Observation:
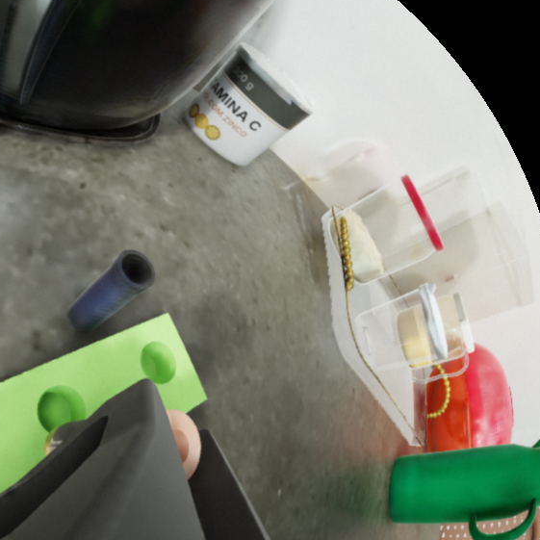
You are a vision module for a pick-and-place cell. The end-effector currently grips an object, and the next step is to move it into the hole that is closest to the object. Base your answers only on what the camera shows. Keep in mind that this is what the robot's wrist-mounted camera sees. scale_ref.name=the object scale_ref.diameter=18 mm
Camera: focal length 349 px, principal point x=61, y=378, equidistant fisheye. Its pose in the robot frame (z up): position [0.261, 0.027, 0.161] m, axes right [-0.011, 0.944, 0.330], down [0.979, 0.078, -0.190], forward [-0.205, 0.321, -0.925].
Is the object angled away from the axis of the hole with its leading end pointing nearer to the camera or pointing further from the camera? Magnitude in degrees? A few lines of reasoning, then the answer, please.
If it were straight, the object would be seen about 20° from end-on
It's seen about 24° from end-on
Its back end leans 24 - 20 = 4° further from the camera, so its leading end points nearer to the camera
So: 4° nearer

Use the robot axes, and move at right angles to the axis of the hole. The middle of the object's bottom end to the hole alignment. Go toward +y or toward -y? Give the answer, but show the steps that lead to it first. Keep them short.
Move toward the bottom of the picture ≈ -13.7 mm, along [0.98, 0.18, 0.00]
Move further from the camera ≈ 4.0 mm, along [-0.18, 0.98, 0.00]
y: -13.7 × 0.18 + 4.0 × 0.98 = 1.5 mm
So: +y

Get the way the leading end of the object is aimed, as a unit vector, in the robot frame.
[-0.01, -0.06, -1.00]

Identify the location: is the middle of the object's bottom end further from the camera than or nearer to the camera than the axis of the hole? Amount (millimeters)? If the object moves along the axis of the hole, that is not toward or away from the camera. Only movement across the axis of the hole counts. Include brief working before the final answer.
Leading end at x=65, y=447, hole at x=62, y=410
Gap along the axis ≈ 8.3 mm
Pushed straight in, it lands at x=58, y=448
Its miss has a component of 9.9 px nearer to the camera
Scale that way ≈ 2.5 px/mm
Offset = 9.9 / 2.5 = 4.0 mm
So: 4.0 mm nearer

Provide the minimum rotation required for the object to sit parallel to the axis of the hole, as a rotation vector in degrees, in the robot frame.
[4, -1, 0]

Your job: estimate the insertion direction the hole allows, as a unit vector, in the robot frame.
[0.00, 0.00, -1.00]

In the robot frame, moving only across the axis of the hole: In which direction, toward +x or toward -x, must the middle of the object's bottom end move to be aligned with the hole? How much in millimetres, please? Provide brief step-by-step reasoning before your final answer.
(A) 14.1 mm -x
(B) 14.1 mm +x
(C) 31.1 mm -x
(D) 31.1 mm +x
Move toward the bottom of the picture ≈ -13.7 mm, along [0.98, 0.18, 0.00]
Move further from the camera ≈ 4.0 mm, along [-0.18, 0.98, 0.00]
x: -13.7 × 0.98 + 4.0 × -0.18 = -14.1 mm
So: A
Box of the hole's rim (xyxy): [37, 385, 85, 436]
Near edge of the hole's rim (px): x=37, y=414
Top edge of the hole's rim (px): x=57, y=385
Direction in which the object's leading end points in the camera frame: [-0.39, 0.17, 0.90]
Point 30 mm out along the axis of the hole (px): x=95, y=400
